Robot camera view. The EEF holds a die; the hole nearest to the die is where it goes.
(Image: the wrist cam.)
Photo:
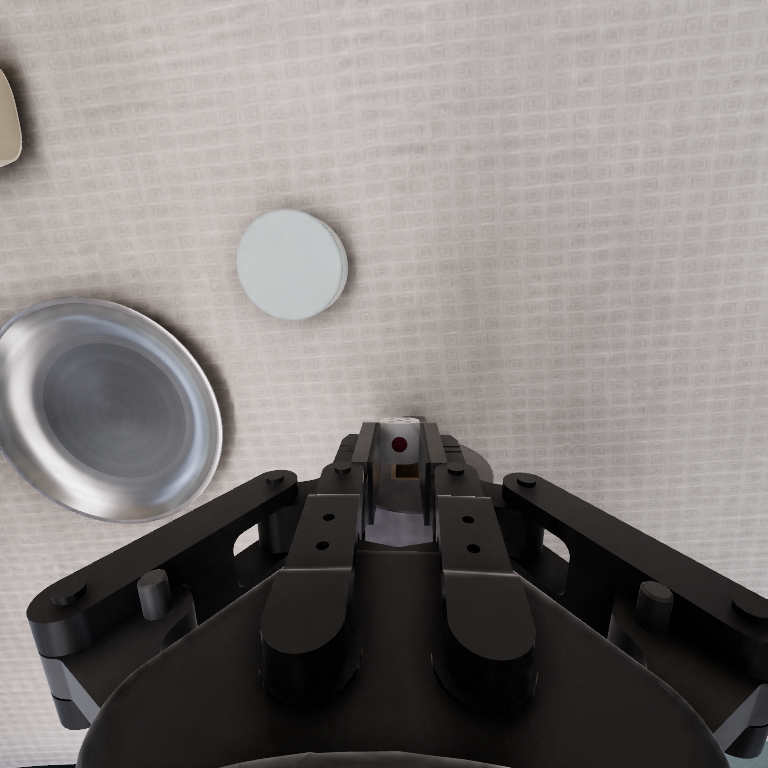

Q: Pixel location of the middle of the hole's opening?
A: (415, 467)

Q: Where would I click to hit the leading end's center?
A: (399, 459)

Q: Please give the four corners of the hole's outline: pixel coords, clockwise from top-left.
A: (395, 457), (435, 457), (439, 478), (394, 478)

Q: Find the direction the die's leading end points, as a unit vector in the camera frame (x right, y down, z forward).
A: [0.01, 1.00, 0.08]

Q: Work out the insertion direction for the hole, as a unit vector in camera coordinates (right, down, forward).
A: [0.02, 0.96, 0.29]

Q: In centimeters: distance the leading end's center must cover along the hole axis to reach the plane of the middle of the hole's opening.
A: 0.81 cm

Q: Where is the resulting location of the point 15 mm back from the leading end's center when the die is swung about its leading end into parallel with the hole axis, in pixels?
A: (399, 426)

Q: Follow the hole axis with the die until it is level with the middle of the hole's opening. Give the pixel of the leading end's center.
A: (400, 477)

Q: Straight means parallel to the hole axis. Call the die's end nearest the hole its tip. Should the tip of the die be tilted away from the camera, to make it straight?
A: Yes

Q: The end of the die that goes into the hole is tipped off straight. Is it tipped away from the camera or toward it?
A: toward

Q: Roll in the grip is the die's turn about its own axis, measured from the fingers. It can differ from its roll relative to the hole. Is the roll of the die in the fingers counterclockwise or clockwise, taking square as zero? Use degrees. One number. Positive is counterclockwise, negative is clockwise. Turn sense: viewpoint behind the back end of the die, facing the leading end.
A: 0

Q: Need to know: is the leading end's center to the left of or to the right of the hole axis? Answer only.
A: left

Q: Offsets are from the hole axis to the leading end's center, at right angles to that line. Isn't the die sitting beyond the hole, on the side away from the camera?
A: No

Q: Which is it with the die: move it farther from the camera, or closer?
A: Move it farther from the camera, 8.4 mm.
